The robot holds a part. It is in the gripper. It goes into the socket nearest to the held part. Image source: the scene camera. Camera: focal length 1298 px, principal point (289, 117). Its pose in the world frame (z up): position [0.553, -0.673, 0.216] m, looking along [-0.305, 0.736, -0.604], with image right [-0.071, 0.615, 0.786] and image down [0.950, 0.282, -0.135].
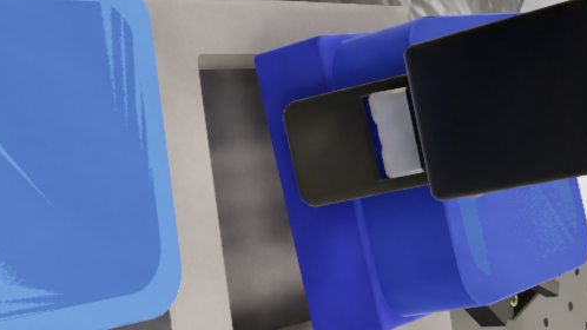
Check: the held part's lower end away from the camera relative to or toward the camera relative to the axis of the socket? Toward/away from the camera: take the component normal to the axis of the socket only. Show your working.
Leading end at (365, 179), socket at (308, 193)
Gap along the axis ≈ 7.3 mm
Pushed straight in, it lands at (340, 182)
Its miss has a component of 33.1 px away from the camera
Scale that way ≈ 2.52 px/mm
Offset = 33.1 / 2.52 = 13.1 mm
=> Away

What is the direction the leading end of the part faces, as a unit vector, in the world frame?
[0.07, 0.03, -1.00]

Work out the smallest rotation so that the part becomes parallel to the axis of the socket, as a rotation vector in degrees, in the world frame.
[-2, 4, 0]

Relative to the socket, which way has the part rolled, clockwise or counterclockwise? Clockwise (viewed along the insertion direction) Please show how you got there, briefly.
Across its leading end, its midline runs from (336, 48) to (395, 312)
Matched to the socket, that would run from (339, 48) to (392, 313)
So it's rolled about 2° counterclockwise
=> Counterclockwise

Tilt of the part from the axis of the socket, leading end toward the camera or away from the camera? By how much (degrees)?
1° away

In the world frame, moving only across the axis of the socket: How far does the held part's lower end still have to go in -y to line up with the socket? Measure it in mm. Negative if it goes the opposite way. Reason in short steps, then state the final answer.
Move down in the image ≈ 1.4 mm, along [0.95, 0.32, 0.00]
Move away from the camera ≈ -13.1 mm, along [-0.32, 0.95, 0.00]
y: 1.4 × 0.32 + -13.1 × 0.95 = -12.0 mm
=> +12.0

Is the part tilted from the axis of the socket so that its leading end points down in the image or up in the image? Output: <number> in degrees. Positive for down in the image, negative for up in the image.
+4

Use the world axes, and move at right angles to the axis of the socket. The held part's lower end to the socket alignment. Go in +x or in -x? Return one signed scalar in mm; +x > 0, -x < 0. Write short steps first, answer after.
Move down in the image ≈ 1.4 mm, along [0.95, 0.32, 0.00]
Move away from the camera ≈ -13.1 mm, along [-0.32, 0.95, 0.00]
x: 1.4 × 0.95 + -13.1 × -0.32 = 5.5 mm
=> +5.5

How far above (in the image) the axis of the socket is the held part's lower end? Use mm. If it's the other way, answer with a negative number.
+1.4
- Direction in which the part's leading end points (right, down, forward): [-0.77, 0.21, 0.61]
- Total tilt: 4°
